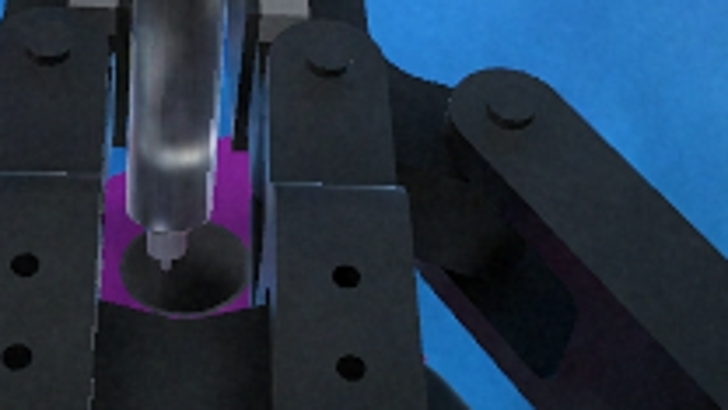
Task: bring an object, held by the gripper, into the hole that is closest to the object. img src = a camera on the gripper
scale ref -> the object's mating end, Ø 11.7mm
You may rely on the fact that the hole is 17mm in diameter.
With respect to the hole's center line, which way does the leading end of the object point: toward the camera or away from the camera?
Toward
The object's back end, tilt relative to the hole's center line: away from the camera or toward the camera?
Away
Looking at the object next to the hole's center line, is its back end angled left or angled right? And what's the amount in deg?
Right, 4°
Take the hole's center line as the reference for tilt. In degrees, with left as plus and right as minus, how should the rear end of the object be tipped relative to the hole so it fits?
+4°
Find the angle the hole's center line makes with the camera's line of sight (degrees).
43°
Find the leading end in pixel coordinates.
(165, 269)
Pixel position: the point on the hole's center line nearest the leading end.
(185, 257)
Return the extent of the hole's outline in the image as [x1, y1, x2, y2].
[125, 222, 246, 313]
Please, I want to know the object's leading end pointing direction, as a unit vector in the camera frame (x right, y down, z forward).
[-0.07, 0.90, 0.42]
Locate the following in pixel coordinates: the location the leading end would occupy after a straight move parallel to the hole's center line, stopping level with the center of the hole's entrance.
(165, 278)
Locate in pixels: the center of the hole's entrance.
(186, 266)
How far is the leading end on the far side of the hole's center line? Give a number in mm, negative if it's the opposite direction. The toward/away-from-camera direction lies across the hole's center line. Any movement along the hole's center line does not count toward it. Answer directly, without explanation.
-2.1
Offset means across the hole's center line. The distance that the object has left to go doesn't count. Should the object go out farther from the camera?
Yes
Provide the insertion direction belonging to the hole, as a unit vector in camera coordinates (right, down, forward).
[-0.02, 0.80, 0.60]
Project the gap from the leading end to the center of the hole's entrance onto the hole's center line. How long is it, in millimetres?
1.8 mm
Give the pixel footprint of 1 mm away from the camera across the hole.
5.3
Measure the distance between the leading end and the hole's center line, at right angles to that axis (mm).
3.6 mm
